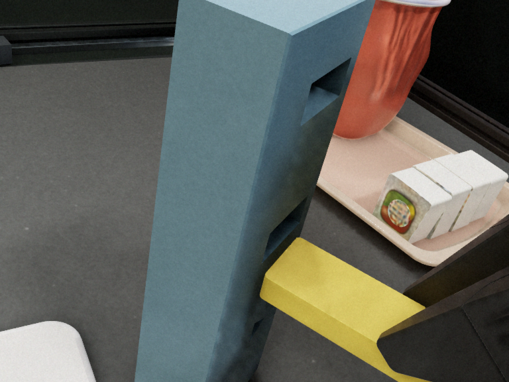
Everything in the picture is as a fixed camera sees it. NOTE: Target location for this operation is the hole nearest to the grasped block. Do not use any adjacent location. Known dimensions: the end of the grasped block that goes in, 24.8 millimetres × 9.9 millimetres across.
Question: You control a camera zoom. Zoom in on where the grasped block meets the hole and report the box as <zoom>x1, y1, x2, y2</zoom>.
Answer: <zoom>180, 90, 460, 370</zoom>
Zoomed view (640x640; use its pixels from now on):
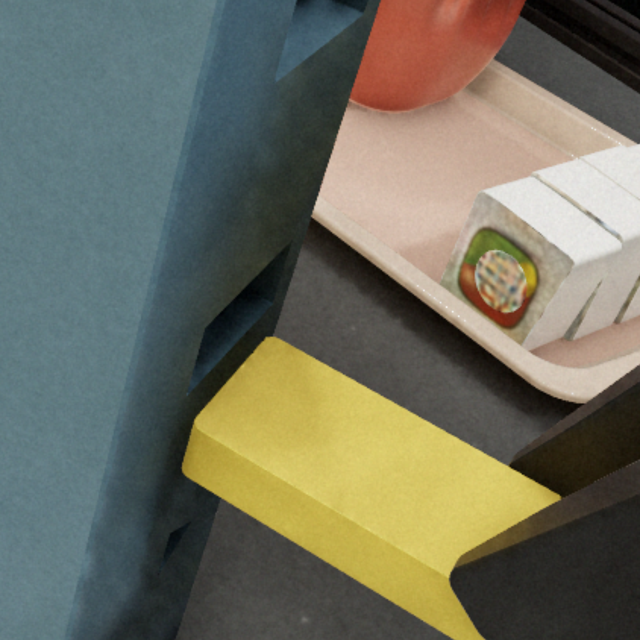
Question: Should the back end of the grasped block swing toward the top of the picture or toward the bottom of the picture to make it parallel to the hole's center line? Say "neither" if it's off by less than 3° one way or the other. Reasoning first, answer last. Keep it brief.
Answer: Leading end at (223, 398)
30 mm back along its center line: (404, 503)
If it were straight, that would be at (406, 499)
The difference has a component of 4.2 px toward the bottom of the picture
At about 7.14 px/mm, that's 4.2 / 7.14 = 0.6 mm
Its back end leans asin(0.6 / 30) = 1° that way, so its leading end points toward the top of the picture
=> neither
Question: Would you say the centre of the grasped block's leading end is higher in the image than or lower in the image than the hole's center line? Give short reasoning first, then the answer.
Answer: Leading end at (223, 398), hole at (241, 315)
Gap along the axis ≈ 2.4 mm
Pushed straight in, it lands at (209, 391)
Its miss has a component of 82.0 px toward the bottom of the picture
Scale that way ≈ 6.8 px/mm
Offset = 82.0 / 6.8 = 12.1 mm
=> lower
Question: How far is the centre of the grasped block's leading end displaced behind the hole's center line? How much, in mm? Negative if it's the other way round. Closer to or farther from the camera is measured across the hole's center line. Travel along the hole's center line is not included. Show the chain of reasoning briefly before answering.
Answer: Leading end at (223, 398), hole at (241, 315)
Gap along the axis ≈ 2.4 mm
Pushed straight in, it lands at (209, 391)
Its miss has a component of 7.6 px away from the viewer
Scale that way ≈ 1.59 px/mm
Offset = 7.6 / 1.59 = 4.8 mm
=> 4.8
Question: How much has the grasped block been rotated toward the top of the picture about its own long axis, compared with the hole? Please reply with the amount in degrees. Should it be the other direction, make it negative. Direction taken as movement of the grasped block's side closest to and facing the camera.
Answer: -2
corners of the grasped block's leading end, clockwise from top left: (269, 332), (254, 378), (174, 469), (188, 421)
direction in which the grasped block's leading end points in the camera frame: [-0.83, -0.45, 0.32]
